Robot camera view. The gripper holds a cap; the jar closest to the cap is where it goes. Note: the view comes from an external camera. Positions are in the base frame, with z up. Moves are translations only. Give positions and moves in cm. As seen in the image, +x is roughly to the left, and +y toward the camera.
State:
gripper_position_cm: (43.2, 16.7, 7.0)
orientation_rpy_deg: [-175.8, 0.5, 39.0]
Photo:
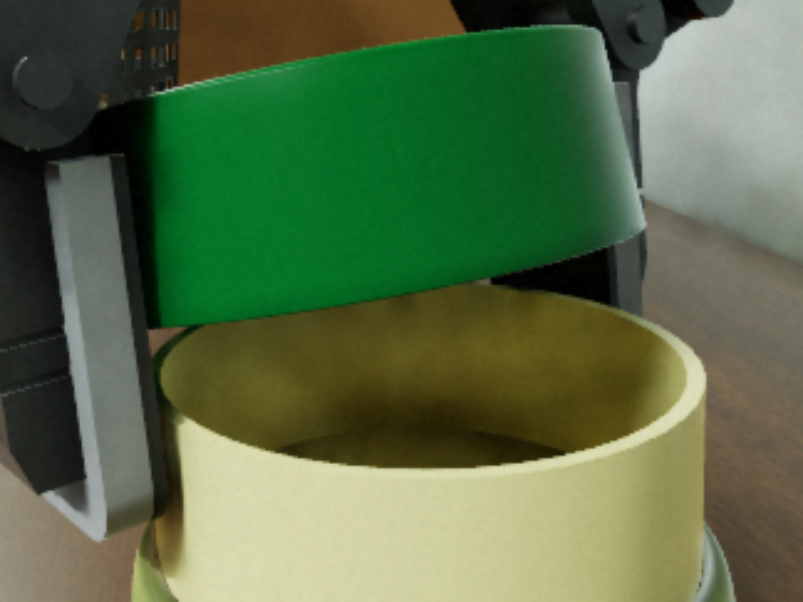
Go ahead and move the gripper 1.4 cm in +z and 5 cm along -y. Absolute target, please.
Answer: (43.2, 11.7, 8.4)
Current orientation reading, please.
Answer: [-175.8, 0.5, 39.0]
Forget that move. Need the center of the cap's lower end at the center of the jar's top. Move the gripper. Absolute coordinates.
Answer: (42.6, 17.7, 6.2)
